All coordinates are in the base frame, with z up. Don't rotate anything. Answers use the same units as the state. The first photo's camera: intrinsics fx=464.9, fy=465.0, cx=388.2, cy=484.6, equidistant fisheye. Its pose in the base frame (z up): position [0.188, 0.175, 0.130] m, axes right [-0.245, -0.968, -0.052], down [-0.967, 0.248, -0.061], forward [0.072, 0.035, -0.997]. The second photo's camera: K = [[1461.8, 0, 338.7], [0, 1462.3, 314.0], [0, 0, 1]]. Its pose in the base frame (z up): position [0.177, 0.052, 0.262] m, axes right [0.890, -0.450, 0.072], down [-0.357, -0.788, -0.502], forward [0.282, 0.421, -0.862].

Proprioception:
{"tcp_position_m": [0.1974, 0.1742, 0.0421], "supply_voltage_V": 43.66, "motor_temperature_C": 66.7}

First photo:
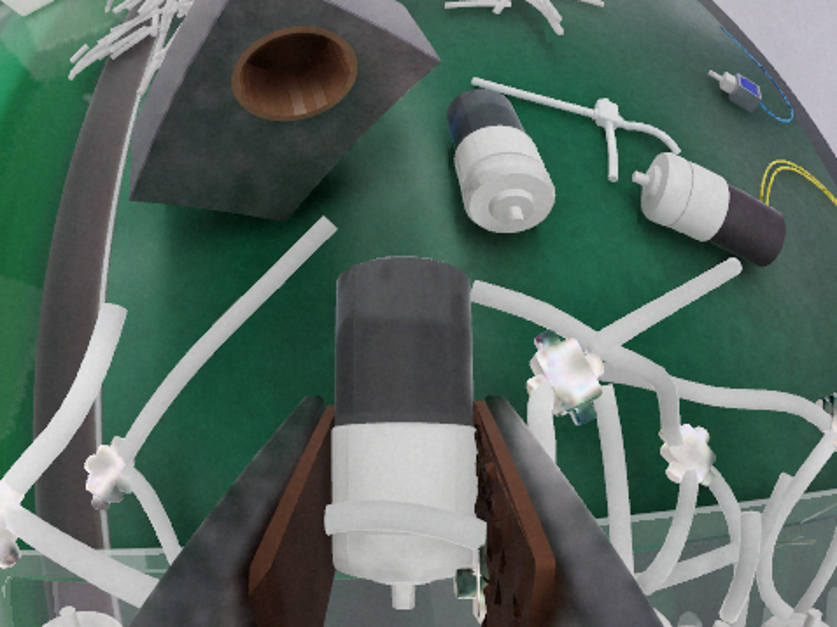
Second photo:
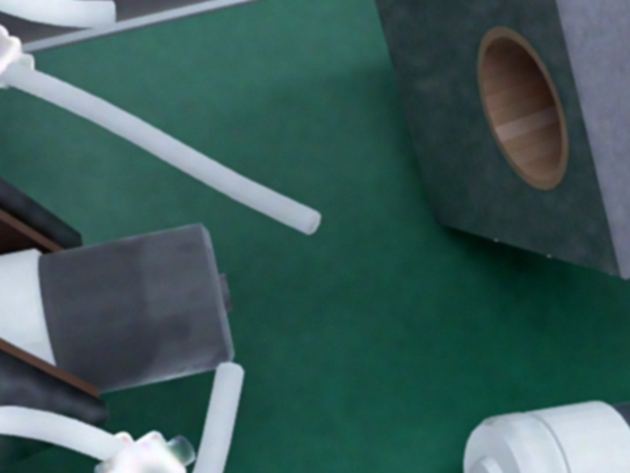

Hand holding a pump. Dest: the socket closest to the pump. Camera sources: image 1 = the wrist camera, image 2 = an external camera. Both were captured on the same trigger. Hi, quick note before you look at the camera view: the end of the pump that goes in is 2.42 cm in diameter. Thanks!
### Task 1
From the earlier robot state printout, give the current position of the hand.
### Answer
[0.1974, 0.1742, 0.0421]
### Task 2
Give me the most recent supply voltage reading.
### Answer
43.66 V
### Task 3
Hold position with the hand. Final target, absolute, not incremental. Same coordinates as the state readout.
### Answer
[0.1974, 0.1742, 0.0421]
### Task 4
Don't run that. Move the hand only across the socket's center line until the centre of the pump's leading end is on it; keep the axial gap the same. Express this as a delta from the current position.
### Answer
[0.0000, 0.0097, 0.0063]
